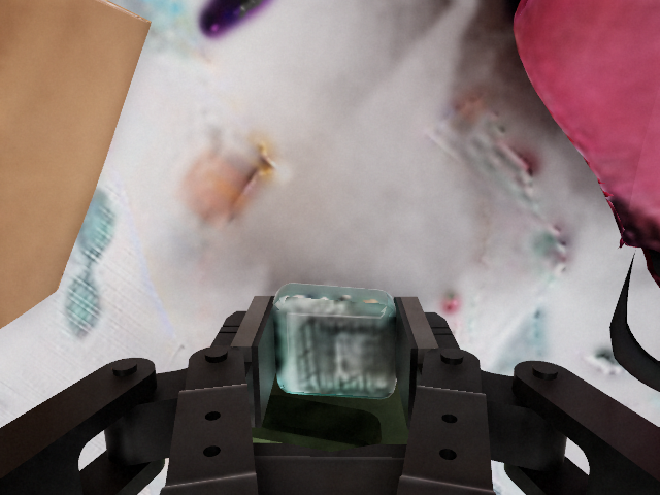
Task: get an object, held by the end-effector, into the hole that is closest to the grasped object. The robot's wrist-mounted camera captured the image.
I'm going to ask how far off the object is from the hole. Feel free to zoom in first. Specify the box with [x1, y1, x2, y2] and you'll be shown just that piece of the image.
[190, 205, 480, 495]
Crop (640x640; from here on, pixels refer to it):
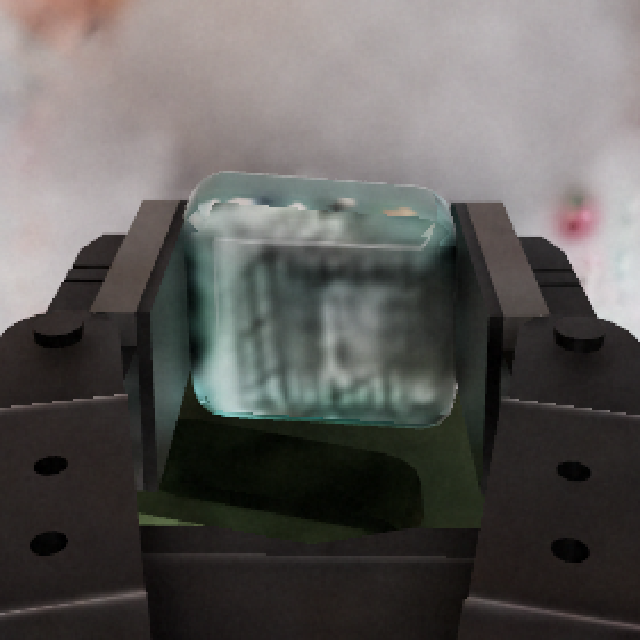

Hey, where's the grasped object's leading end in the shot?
(322, 403)

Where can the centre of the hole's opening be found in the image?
(285, 472)

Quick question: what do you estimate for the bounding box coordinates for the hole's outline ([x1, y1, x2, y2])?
[142, 418, 422, 533]

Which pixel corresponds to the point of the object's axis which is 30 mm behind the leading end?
(335, 201)

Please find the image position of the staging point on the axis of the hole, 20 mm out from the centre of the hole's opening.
(311, 340)

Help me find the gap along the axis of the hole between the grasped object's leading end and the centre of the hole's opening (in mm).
6.8 mm

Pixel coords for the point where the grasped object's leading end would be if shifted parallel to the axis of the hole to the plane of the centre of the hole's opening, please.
(313, 445)

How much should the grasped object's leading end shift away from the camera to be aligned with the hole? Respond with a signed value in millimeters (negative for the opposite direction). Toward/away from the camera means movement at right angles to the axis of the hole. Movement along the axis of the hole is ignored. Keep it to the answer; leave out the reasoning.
-8.0

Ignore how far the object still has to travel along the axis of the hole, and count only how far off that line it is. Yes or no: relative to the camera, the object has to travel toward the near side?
Yes

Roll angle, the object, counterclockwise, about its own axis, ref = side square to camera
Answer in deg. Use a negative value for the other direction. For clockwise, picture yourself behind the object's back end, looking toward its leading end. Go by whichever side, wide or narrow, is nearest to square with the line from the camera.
+1

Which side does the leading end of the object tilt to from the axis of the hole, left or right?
Right
